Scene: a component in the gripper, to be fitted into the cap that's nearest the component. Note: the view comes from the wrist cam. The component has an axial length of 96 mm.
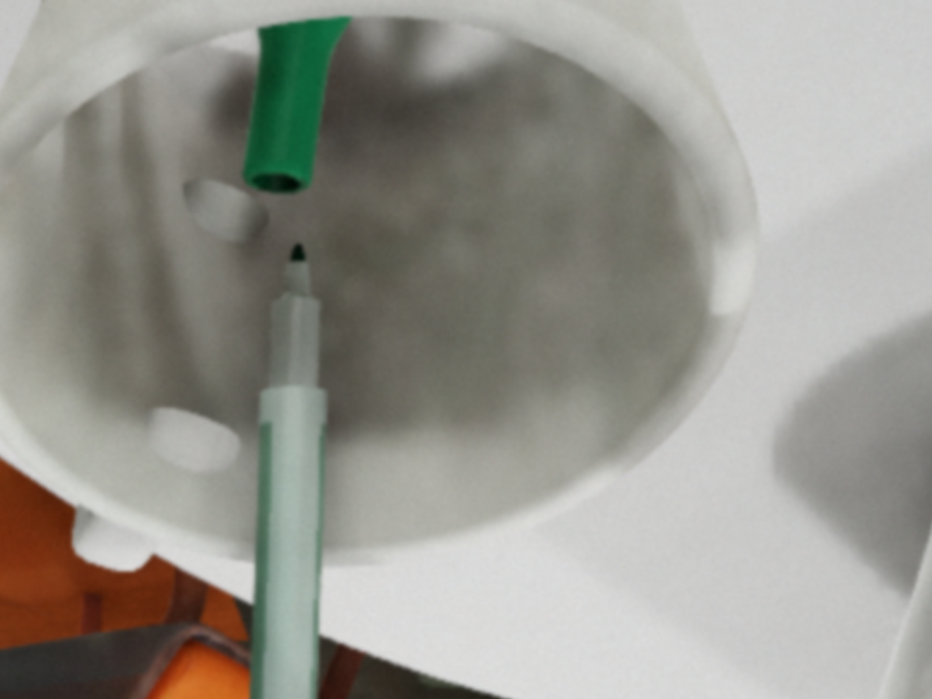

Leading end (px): (298, 243)
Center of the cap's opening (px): (276, 182)
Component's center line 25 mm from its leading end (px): (292, 416)
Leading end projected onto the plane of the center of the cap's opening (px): (306, 185)
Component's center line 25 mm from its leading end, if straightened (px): (273, 416)
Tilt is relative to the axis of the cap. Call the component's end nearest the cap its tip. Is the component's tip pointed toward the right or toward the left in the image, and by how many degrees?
Toward the left, 6°
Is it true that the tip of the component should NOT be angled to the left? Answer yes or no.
yes
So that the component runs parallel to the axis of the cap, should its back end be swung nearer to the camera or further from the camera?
Further
